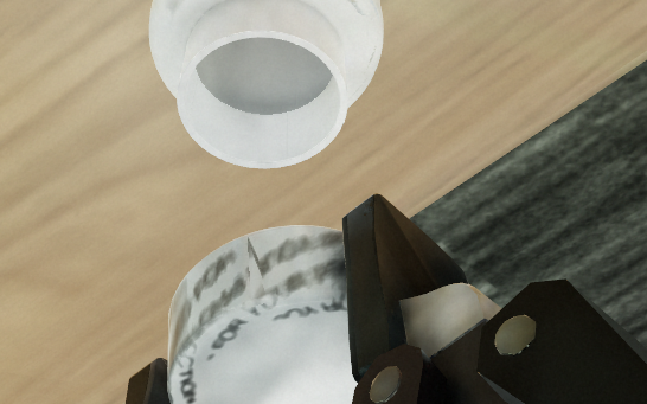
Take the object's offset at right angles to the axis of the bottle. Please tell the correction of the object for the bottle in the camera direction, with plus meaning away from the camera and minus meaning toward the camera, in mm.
-14.9 mm
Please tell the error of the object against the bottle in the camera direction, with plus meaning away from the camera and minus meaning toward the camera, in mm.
+14.9 mm
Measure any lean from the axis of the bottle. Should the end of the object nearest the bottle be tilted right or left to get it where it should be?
right
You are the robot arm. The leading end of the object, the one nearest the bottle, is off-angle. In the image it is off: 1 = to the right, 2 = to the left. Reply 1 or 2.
2
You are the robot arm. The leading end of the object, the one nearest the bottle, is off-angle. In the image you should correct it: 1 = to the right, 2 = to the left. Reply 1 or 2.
1
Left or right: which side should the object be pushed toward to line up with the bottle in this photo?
left
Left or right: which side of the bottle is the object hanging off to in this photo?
right
